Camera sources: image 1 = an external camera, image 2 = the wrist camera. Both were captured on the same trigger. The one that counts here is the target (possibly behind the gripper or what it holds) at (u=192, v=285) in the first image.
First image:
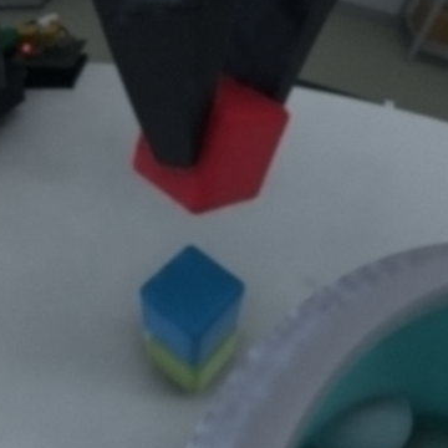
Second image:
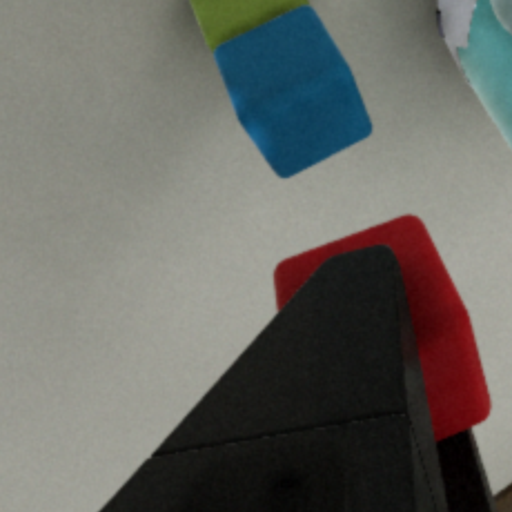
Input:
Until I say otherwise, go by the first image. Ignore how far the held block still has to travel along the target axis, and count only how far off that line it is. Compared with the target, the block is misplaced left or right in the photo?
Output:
Left

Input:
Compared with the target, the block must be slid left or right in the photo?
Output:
Right

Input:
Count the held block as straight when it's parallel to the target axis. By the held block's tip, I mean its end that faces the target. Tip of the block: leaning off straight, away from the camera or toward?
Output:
Toward

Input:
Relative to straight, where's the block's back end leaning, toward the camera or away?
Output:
It's leaning away from the camera.

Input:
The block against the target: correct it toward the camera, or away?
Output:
toward the camera

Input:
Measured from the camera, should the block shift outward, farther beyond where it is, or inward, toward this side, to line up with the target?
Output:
Inward

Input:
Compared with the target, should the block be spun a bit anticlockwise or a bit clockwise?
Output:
anticlockwise

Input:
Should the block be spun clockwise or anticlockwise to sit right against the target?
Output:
anticlockwise

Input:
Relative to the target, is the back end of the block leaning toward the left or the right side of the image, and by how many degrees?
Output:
Toward the right side, 10 degrees

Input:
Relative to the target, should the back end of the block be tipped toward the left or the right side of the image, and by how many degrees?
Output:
Toward the left side, 10 degrees

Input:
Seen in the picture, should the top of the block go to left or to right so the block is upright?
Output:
left
